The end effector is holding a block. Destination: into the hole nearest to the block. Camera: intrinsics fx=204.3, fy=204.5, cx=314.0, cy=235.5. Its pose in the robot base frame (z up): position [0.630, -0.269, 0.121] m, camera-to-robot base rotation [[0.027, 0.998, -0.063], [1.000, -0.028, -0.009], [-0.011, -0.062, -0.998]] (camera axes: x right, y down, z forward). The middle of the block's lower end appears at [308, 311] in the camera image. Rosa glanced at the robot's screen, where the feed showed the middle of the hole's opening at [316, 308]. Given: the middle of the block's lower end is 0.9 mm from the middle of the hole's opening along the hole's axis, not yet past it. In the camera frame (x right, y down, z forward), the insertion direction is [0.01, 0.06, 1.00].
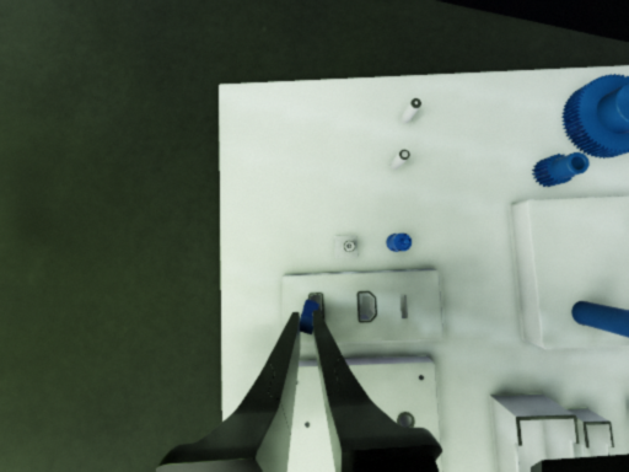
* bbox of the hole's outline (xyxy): [310, 295, 322, 322]
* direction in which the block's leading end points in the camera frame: [0.01, 0.07, 1.00]
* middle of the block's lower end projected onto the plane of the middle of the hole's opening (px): [308, 311]
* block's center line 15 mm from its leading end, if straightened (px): [307, 318]

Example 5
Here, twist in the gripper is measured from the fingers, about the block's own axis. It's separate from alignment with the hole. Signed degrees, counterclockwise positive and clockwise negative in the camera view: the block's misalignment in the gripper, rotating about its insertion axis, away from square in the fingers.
-21°

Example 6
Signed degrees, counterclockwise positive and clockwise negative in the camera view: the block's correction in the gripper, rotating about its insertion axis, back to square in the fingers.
21°

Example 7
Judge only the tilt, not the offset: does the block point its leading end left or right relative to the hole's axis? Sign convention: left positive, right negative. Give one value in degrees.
0

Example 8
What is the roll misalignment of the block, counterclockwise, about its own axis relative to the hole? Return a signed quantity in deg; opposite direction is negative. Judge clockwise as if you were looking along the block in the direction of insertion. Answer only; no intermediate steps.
-19

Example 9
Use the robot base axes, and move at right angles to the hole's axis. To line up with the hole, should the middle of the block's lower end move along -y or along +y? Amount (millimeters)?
5.8 mm +y

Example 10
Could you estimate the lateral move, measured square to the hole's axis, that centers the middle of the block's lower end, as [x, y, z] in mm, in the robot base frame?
[-1.9, 5.8, 0.0]

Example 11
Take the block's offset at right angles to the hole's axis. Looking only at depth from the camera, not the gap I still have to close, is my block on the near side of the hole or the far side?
It's on the far side.

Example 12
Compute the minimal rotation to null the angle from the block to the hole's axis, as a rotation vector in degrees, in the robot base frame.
[0, 0, 0]

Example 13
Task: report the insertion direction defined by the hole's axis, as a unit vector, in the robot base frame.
[0.00, 0.00, -1.00]
